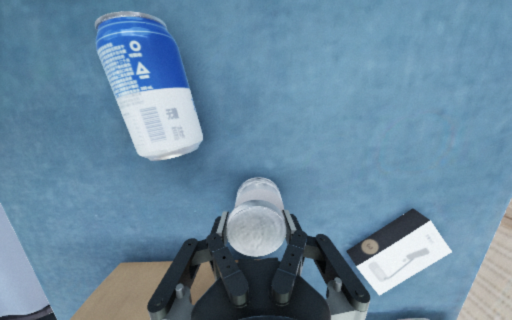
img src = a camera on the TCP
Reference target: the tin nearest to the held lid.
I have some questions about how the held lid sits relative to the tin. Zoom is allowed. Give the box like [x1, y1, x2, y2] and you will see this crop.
[210, 160, 310, 260]
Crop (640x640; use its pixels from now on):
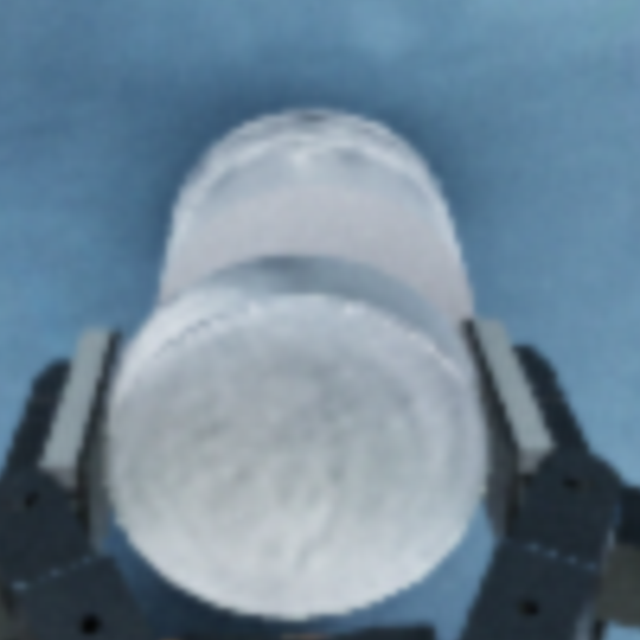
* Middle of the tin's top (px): (315, 330)
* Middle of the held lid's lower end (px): (295, 416)
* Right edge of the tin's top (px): (476, 324)
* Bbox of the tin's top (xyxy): [157, 186, 474, 463]
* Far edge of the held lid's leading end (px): (301, 565)
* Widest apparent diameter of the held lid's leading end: 368 px
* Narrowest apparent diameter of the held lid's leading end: 310 px
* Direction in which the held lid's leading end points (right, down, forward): [-0.03, -0.29, 0.96]
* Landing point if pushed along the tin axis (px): (294, 349)
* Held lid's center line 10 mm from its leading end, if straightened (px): (296, 457)
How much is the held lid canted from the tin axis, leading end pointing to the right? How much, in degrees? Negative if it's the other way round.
-1
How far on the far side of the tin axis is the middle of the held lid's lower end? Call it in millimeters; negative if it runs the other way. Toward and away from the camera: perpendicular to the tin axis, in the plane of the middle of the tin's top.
+3.7
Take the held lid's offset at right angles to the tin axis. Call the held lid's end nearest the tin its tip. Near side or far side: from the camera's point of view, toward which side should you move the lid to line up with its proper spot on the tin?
Near side
